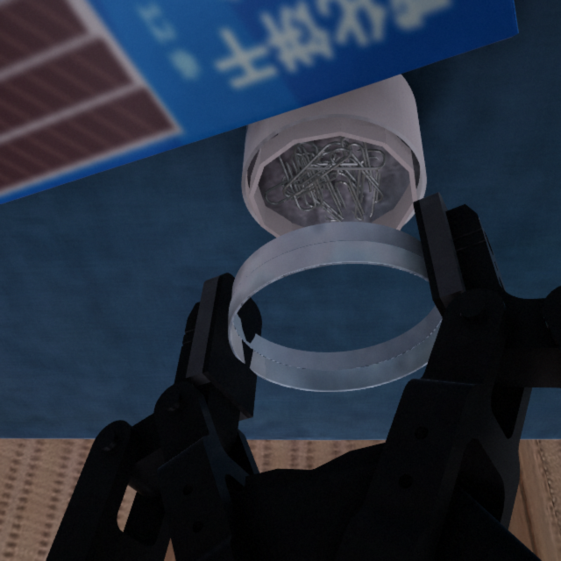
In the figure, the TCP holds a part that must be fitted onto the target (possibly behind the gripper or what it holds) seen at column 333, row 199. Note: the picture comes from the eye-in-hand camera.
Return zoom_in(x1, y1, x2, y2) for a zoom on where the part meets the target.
zoom_in(160, 70, 500, 410)
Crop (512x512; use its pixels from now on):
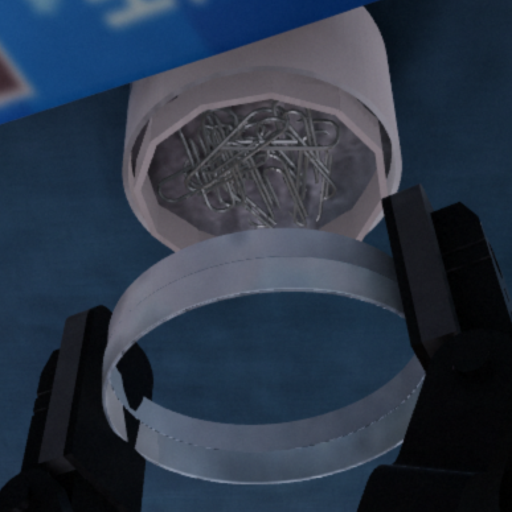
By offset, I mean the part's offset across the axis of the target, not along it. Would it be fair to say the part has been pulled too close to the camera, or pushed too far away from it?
pushed
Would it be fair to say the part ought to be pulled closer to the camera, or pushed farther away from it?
pulled
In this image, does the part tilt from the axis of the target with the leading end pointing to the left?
Yes
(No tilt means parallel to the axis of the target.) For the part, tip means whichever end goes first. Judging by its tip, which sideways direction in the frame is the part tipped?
Left
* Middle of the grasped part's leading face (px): (266, 338)
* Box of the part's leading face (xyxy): [108, 227, 426, 424]
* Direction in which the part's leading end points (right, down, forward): [-0.03, -0.77, 0.63]
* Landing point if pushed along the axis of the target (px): (262, 205)
